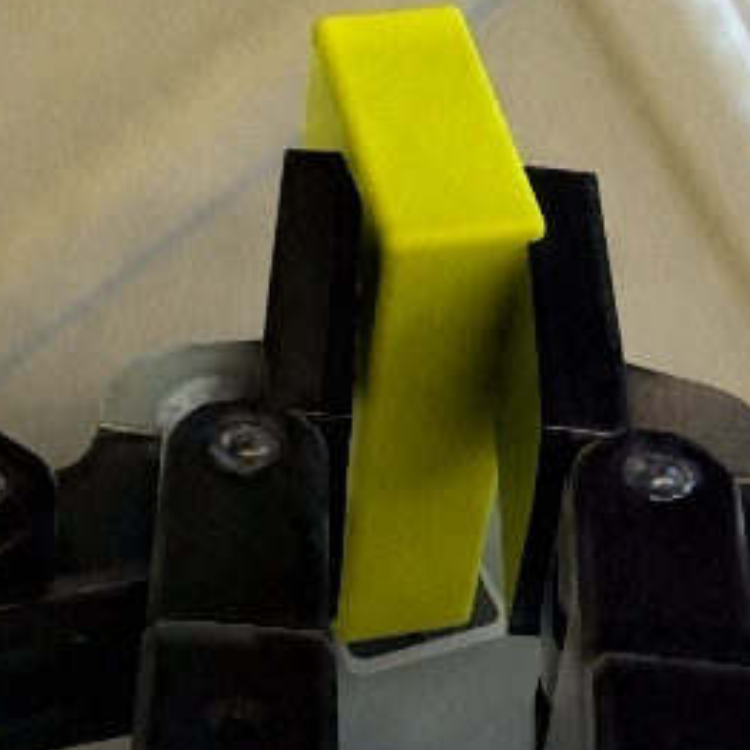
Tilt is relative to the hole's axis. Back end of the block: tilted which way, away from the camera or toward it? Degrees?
Toward the camera, 3°
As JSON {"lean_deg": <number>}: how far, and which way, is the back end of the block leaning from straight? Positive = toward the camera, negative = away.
{"lean_deg": 3}
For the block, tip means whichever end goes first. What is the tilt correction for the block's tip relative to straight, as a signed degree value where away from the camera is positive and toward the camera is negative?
-3°
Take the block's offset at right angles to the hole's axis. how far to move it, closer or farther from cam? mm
farther, 1.5 mm
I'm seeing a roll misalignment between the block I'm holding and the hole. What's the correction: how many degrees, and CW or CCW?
9° CCW
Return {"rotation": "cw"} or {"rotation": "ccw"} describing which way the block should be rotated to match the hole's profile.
{"rotation": "ccw"}
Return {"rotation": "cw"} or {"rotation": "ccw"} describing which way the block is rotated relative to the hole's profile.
{"rotation": "cw"}
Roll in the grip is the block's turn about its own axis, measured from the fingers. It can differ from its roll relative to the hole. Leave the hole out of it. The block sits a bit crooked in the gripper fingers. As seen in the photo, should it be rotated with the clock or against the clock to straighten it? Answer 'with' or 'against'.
with
